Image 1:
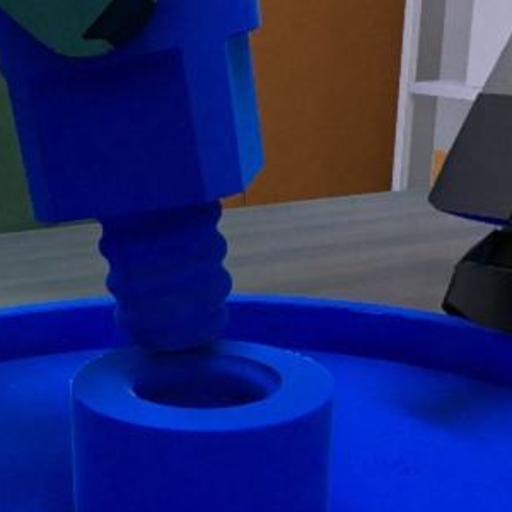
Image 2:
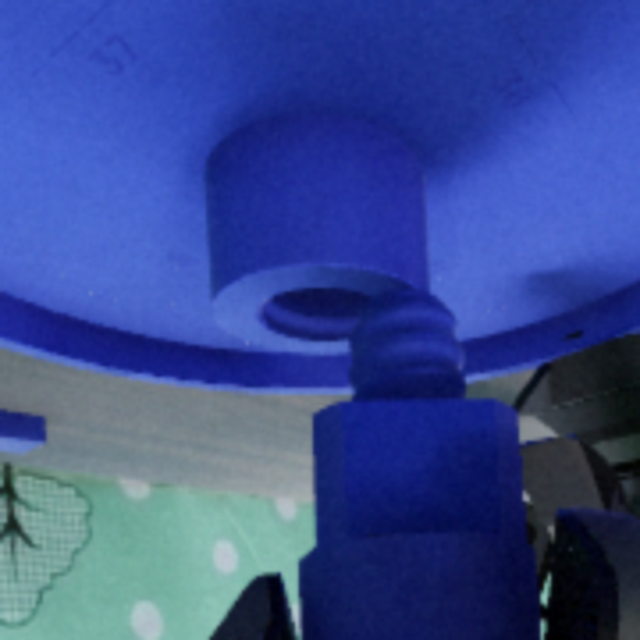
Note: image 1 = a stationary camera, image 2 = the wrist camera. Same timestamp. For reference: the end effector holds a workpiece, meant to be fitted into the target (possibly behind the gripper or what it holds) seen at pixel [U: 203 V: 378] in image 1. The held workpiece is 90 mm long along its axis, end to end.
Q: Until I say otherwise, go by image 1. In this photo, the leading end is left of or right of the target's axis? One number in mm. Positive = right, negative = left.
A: -4.1
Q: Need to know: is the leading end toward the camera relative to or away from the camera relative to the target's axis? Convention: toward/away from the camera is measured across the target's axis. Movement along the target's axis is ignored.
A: Away
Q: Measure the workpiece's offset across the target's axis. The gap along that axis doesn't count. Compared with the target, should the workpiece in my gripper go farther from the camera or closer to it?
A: It should go closer to the camera.
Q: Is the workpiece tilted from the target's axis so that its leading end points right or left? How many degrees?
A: Right, 9°
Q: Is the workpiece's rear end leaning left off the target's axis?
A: Yes
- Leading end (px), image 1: (179, 336)
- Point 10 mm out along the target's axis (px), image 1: (204, 320)
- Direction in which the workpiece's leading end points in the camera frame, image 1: [0.18, 0.92, 0.33]
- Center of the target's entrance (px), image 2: (324, 317)
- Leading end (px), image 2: (403, 312)
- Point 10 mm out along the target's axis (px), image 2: (327, 367)
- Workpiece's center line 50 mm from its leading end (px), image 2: (416, 565)
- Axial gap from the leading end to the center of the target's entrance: 2.1 mm
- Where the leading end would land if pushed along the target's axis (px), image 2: (403, 301)
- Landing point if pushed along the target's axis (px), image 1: (179, 347)
